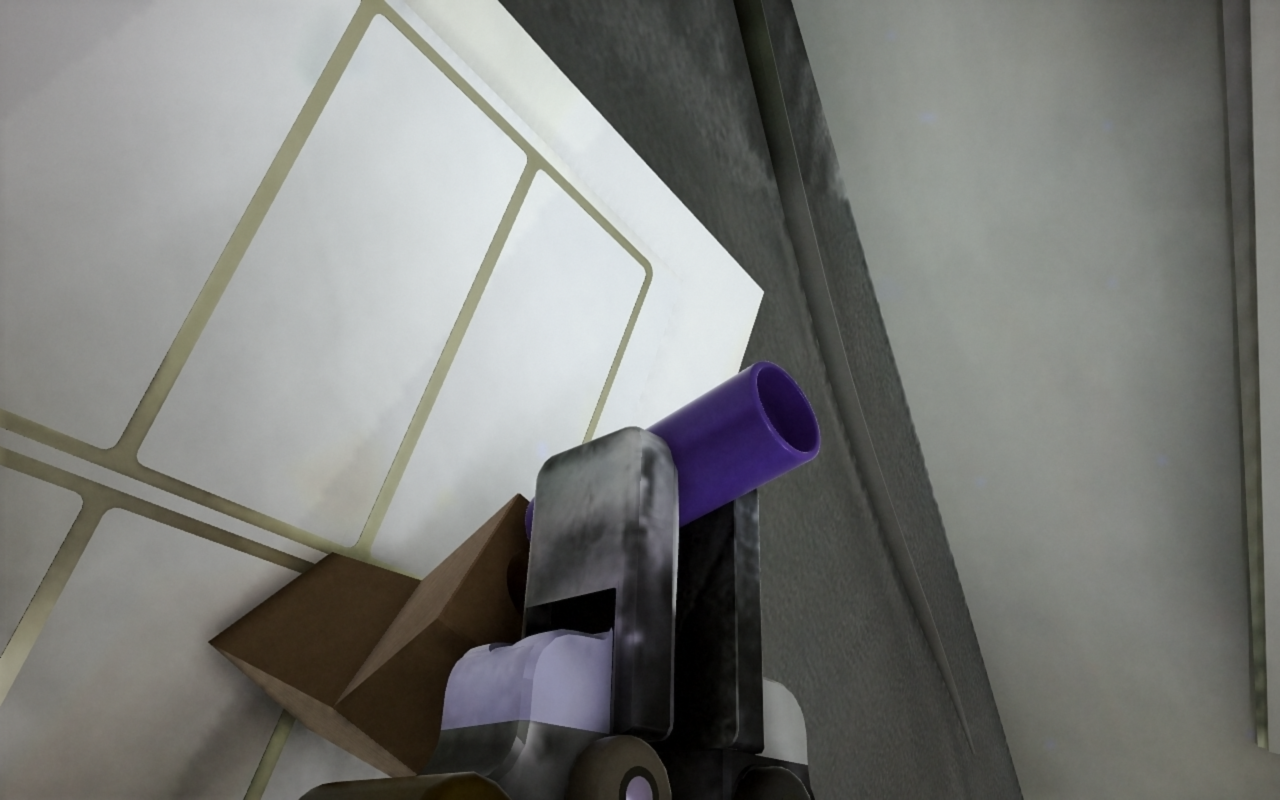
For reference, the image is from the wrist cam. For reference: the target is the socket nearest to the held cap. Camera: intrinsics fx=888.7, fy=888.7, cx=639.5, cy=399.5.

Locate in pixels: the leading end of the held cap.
[561, 534]
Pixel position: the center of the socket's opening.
[550, 592]
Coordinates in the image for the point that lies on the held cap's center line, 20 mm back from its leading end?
[653, 483]
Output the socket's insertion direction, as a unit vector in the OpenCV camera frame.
[-0.65, 0.58, 0.50]
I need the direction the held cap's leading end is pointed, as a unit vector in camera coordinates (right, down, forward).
[-0.71, 0.45, 0.54]
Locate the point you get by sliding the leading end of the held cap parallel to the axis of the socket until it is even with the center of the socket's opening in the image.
[546, 547]
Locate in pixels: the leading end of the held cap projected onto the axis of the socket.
[565, 580]
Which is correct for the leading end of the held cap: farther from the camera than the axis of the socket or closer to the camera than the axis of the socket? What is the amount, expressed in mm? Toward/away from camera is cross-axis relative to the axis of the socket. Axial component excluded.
5.7 mm farther
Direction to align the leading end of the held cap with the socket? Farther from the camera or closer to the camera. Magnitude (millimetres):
5.7 mm closer
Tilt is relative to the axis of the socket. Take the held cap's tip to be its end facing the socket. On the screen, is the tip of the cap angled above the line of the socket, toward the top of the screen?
Yes
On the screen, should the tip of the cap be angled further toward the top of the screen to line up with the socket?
No
